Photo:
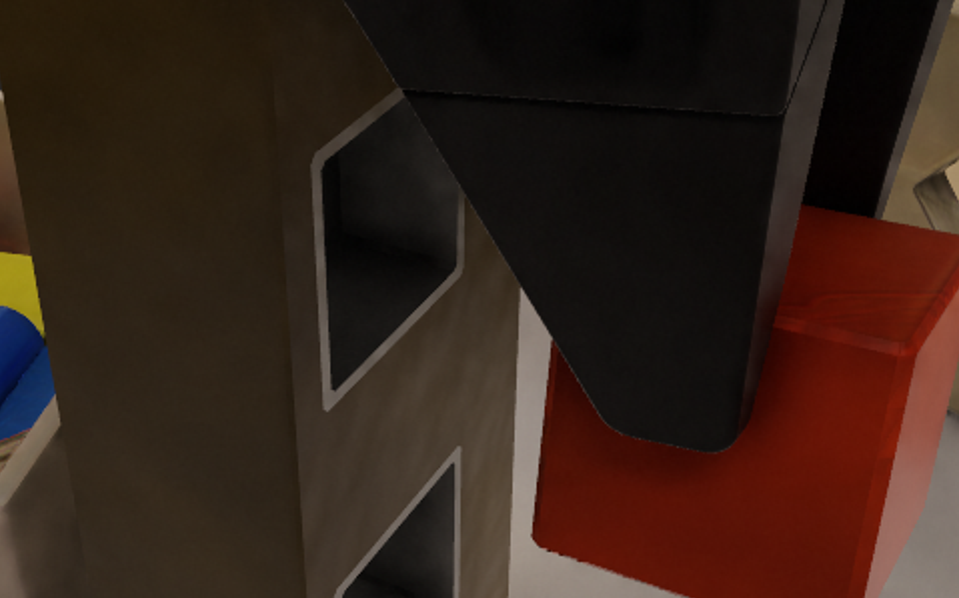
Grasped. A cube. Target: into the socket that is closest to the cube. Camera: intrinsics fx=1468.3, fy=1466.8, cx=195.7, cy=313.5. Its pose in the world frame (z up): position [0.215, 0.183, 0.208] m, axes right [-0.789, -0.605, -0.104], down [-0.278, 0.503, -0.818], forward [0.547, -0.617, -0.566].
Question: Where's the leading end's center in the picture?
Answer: (602, 356)
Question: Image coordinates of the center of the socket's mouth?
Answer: (396, 221)
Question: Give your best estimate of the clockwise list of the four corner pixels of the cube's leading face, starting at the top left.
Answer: (554, 267), (673, 177), (639, 426), (525, 548)
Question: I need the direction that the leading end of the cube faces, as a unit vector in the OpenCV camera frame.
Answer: [-0.81, -0.23, 0.54]
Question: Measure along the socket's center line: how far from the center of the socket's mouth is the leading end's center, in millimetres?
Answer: 32.3 mm
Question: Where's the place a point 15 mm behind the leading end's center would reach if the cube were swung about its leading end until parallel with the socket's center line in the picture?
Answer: (758, 401)
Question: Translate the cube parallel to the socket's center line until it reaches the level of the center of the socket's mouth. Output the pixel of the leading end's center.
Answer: (317, 274)
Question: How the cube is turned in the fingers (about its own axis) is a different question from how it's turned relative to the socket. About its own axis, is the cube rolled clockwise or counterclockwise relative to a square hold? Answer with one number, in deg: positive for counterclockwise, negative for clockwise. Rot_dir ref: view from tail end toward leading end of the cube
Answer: -5.5
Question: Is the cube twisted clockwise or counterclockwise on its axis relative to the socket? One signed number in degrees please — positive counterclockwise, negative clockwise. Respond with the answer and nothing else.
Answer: -10.6
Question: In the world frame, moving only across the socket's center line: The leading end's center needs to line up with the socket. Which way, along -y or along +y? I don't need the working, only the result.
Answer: -y
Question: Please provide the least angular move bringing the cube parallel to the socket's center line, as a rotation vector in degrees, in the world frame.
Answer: [0, -2, 0]
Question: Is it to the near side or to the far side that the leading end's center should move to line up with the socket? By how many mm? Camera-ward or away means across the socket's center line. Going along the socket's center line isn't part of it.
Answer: 15.5 mm to the far side
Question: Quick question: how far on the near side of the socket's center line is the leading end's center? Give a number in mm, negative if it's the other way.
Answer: 15.5
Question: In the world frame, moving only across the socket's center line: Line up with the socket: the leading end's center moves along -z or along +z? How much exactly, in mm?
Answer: 2.9 mm -z
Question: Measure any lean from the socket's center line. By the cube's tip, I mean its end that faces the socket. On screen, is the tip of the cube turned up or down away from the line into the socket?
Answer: down
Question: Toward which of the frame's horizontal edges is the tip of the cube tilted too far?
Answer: Toward the bottom edge
